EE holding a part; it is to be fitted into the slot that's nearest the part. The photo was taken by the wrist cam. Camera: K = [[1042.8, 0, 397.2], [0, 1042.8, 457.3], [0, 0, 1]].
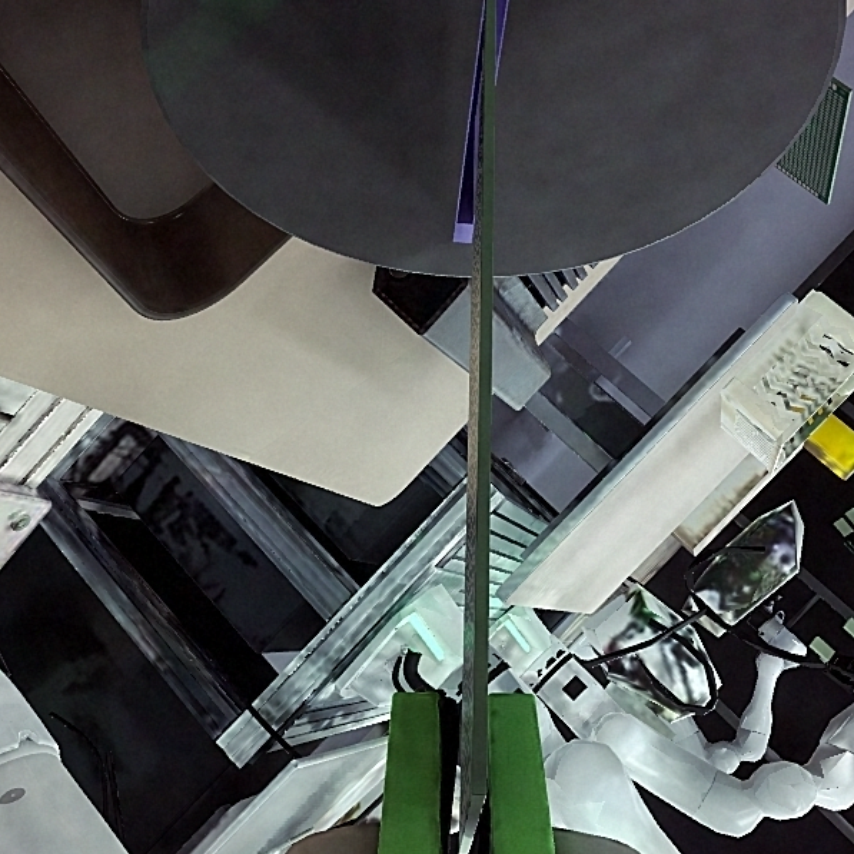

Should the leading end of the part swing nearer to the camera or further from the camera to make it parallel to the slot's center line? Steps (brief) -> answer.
If it were straight, the part would be seen about 50° from end-on
It's seen about 49° from end-on
Its tail end leans 50 - 49 = 1° nearer to the camera, so its leading end points further from the camera
Final answer: Nearer
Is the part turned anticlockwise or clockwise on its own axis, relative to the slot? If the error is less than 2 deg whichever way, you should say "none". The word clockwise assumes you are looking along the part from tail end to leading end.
Anticlockwise
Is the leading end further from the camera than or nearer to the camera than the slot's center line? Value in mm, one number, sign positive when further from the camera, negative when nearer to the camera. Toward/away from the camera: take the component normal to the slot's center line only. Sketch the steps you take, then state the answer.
Leading end at [481, 153], slot at [483, 92]
Gap along the axis ≈ 11.7 mm
Pushed straight in, it lands at [482, 104]
Its miss has a component of 11.6 px further from the camera
Scale that way ≈ 3.76 px/mm
Offset = 11.6 / 3.76 = 3.1 mm
Final answer: 3.1
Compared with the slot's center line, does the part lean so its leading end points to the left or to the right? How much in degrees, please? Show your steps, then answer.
Leading end at [481, 153]
50 mm back along its center line: [477, 387]
If it were straight, that would be at [478, 391]
The difference has a component of 1.1 px to the left
At about 5.99 px/mm, that's 1.1 / 5.99 = 0.2 mm
Its tail end leans asin(0.2 / 50) = 0° that way
Final answer: 0 deg
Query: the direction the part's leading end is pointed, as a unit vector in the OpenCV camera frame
[0.05, -0.91, 0.42]
